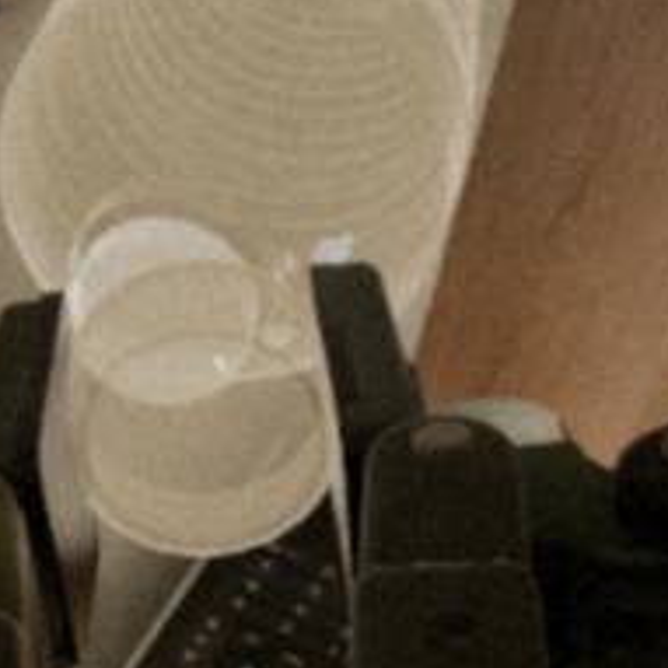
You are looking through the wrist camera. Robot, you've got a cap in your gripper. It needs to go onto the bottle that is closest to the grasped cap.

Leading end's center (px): x=202, y=386
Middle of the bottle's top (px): x=155, y=327
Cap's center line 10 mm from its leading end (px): x=203, y=435
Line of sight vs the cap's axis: 27.7°
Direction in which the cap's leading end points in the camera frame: [0.03, -0.49, 0.87]
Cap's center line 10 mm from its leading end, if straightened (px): x=181, y=443
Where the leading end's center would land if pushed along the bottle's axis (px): x=241, y=272

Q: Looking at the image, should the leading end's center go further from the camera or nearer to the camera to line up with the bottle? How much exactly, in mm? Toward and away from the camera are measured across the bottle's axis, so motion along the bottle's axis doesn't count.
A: 11 mm further

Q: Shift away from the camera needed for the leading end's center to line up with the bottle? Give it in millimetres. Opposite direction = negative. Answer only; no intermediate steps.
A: +11

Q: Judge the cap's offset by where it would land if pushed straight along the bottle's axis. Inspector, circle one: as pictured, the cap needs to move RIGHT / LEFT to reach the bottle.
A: Left

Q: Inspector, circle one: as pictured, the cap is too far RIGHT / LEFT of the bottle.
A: Right

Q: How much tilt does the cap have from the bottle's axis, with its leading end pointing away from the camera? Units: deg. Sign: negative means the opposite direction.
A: +9.6

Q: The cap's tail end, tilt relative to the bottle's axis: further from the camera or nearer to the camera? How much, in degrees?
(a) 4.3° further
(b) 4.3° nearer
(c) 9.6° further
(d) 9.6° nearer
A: d
